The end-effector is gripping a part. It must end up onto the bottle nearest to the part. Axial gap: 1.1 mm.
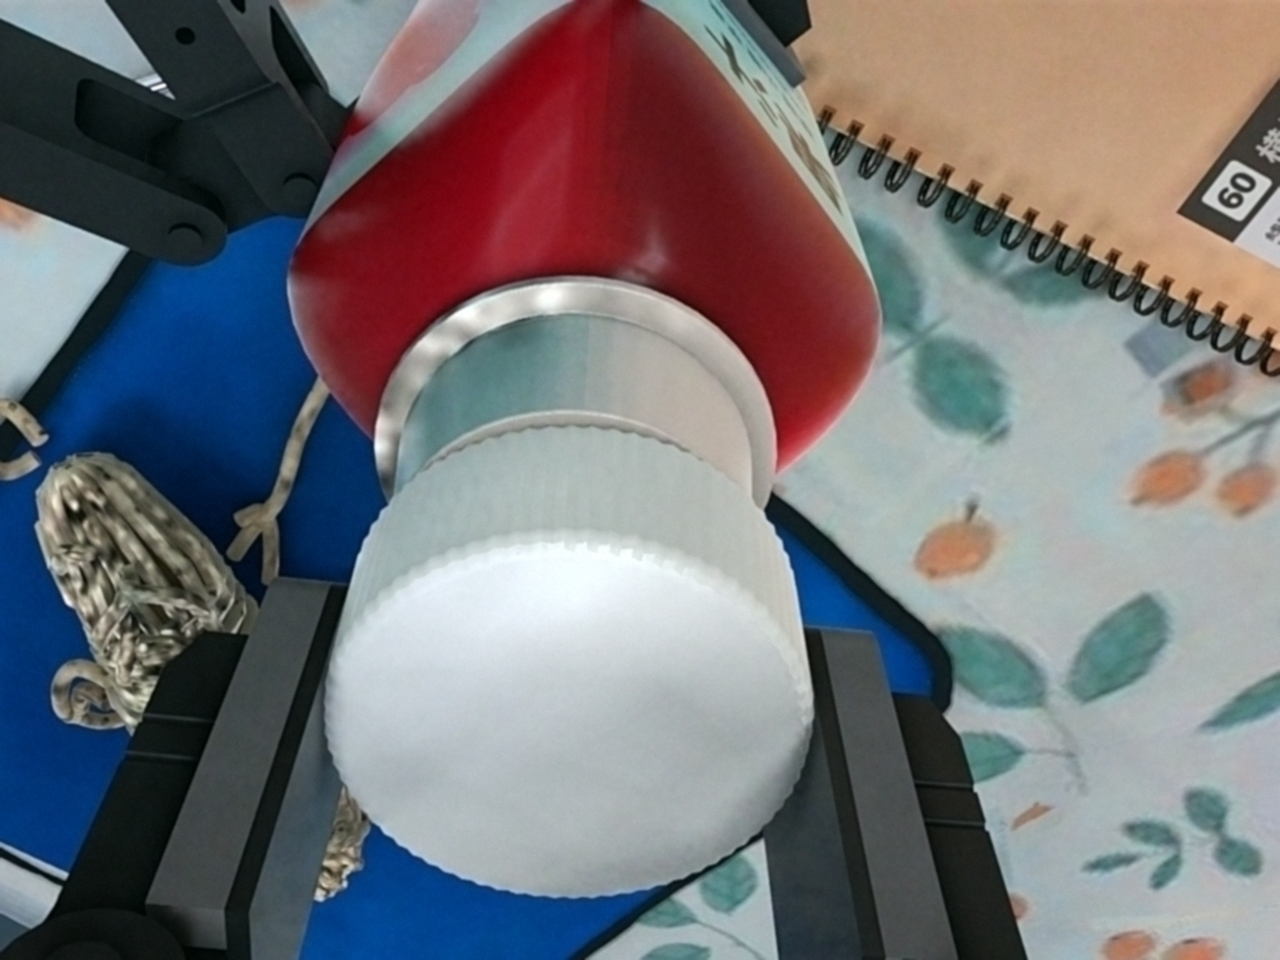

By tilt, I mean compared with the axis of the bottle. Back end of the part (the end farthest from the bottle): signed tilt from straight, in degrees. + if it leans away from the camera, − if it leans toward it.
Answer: -1.9°
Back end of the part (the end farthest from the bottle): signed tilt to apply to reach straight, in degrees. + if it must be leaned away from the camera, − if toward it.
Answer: 1.9°
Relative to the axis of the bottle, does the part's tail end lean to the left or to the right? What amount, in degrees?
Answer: Right, 0.5 degrees
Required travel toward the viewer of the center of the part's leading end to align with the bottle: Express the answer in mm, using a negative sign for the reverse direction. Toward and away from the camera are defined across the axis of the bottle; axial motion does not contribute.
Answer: 4.9
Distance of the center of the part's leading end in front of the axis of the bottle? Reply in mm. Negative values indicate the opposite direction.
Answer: -4.9
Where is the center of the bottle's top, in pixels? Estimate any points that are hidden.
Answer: (570, 565)
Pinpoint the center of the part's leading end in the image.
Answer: (575, 614)
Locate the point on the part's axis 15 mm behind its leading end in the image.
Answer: (569, 727)
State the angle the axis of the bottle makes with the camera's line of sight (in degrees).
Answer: 38.4 degrees
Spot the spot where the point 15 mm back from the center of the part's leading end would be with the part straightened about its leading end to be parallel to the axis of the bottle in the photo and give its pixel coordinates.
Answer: (567, 732)
